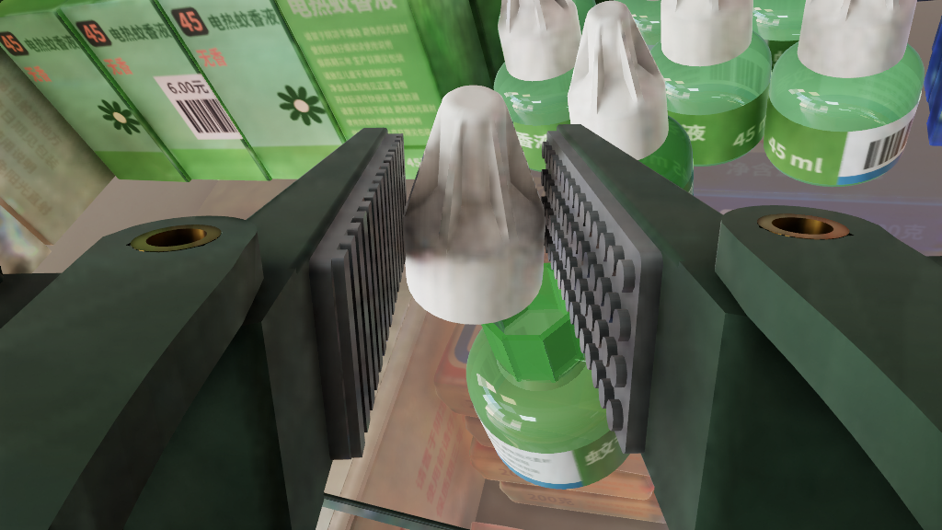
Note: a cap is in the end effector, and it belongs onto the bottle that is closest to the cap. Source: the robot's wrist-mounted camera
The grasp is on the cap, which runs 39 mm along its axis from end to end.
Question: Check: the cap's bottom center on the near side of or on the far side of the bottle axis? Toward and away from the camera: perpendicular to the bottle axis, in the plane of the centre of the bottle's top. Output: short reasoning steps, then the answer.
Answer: Bottom at (474, 273), bottle at (526, 300)
Gap along the axis ≈ 11.0 mm
Pushed straight on, it lands at (487, 306)
Its miss has a component of 7.3 px to the far side
Scale that way ≈ 3.7 px/mm
Offset = 7.3 / 3.7 = 2.0 mm
So: Far side
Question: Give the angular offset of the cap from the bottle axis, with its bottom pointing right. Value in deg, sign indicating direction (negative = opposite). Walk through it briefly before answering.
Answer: Bottom at (474, 273)
30 mm back along its center line: (473, 146)
If it were straight, that would be at (429, 160)
The difference has a component of 45.4 px right
At about 6.02 px/mm, that's 45.4 / 6.02 = 7.5 mm
Its top leans asin(7.5 / 30) = 14° that way, so its bottom points left
So: -14
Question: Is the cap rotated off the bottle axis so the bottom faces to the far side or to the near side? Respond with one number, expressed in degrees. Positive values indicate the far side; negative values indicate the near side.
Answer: -1
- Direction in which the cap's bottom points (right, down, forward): [0.01, 0.72, 0.70]
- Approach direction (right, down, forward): [0.25, 0.64, 0.73]
